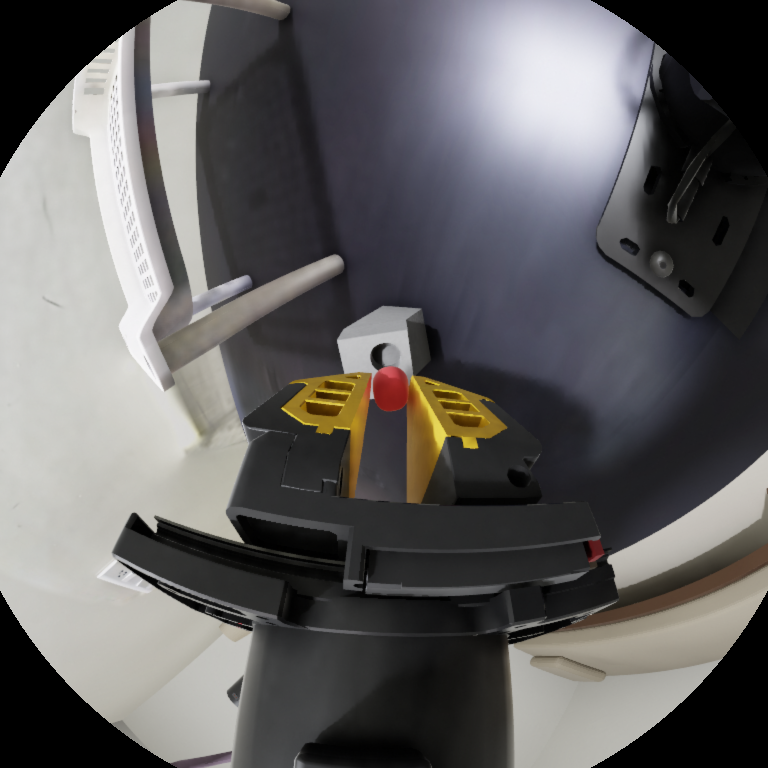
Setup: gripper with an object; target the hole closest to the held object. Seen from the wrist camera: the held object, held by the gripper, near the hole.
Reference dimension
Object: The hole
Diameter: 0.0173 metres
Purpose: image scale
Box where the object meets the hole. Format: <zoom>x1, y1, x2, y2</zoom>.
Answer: <zoom>360, 320, 460, 420</zoom>
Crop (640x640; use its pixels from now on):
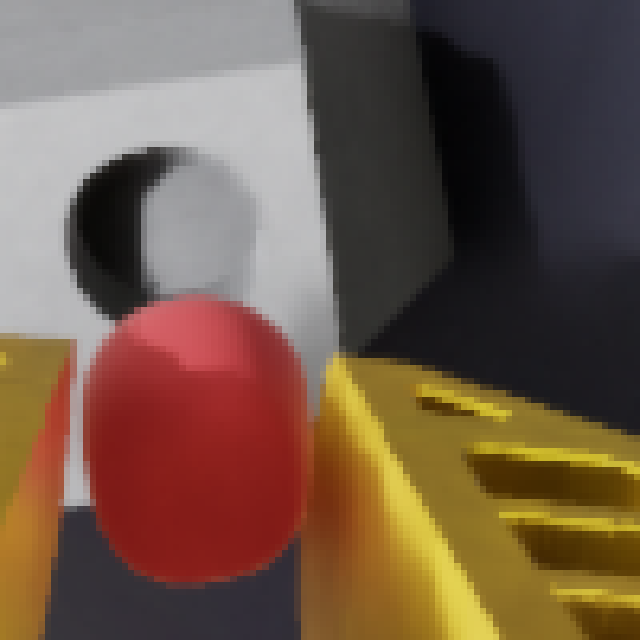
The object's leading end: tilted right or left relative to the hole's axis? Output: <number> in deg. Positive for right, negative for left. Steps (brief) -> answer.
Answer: Leading end at [195, 399]
10 mm back along its center line: [197, 458]
If it were straight, that would be at [194, 462]
The difference has a component of 2.6 px right
At about 15.04 px/mm, that's 2.6 / 15.04 = 0.2 mm
Its rear end leans asin(0.2 / 10) = 1° that way, so its leading end points left
So: -1
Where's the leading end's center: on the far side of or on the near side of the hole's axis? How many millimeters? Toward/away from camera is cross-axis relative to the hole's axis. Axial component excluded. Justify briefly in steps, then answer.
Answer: Leading end at [195, 399], hole at [165, 241]
Gap along the axis ≈ 33.7 mm
Pushed straight in, it lands at [199, 238]
Its miss has a component of 5.1 px to the near side
Scale that way ≈ 10.75 px/mm
Offset = 5.1 / 10.75 = 0.5 mm
So: near side, 0.5 mm
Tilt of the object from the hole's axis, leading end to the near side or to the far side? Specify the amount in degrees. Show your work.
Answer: If it were straight, the object would be seen about 25° from end-on
It's seen about 23° from end-on
Its rear end leans 25 - 23 = 2° to the near side, so its leading end points to the far side
So: far side, 2°
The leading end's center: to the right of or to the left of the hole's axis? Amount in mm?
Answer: right, 3.0 mm
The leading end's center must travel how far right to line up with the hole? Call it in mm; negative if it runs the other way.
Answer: -3.0
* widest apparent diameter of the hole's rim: 203 px
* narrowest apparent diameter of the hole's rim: 186 px
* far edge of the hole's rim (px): [160, 336]
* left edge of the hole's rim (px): [62, 237]
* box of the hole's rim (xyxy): [66, 147, 264, 333]
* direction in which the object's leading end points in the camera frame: [0.01, -0.39, 0.92]
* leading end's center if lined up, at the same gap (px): [153, 403]
